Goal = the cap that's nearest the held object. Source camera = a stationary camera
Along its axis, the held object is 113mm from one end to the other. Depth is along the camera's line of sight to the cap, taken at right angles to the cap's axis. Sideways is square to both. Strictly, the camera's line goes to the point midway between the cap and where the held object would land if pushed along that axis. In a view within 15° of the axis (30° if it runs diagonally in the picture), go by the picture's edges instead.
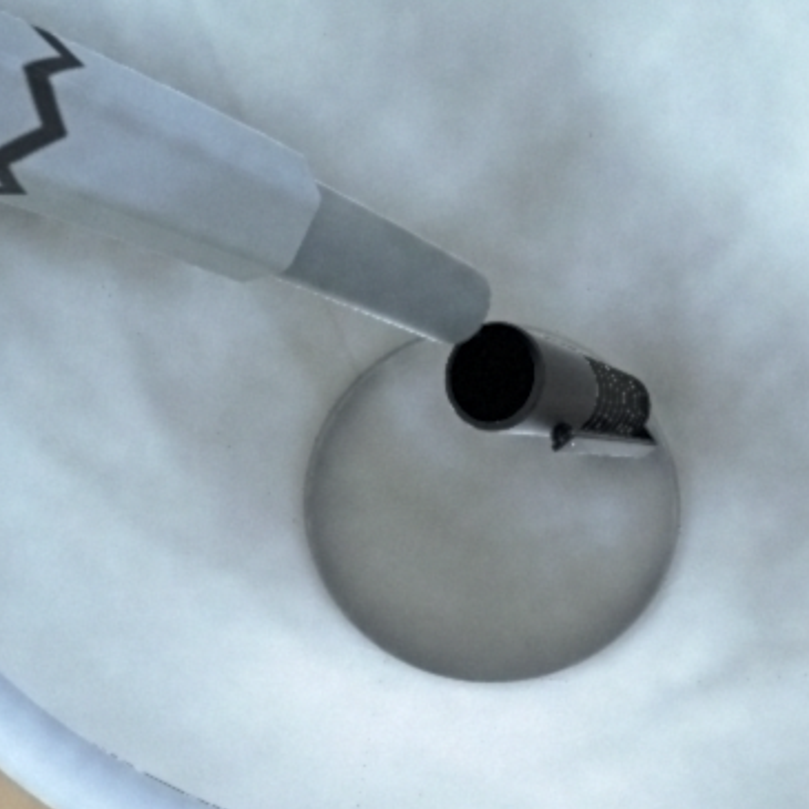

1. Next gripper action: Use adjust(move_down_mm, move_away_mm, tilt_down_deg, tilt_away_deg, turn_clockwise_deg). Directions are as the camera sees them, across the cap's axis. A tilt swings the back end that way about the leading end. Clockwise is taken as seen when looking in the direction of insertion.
adjust(6.3, -3.8, 4, -7, 0)
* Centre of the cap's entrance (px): x=491, y=375
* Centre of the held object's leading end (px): x=455, y=303
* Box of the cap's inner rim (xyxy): [450, 329, 534, 422]
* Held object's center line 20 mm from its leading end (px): x=326, y=243
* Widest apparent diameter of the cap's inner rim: 94 px
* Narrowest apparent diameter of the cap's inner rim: 83 px
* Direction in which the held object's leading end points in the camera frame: [0.56, 0.08, 0.83]
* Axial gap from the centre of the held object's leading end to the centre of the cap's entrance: 5 mm
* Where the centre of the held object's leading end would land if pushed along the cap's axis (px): x=479, y=312
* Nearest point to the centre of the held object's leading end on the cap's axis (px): x=467, y=370
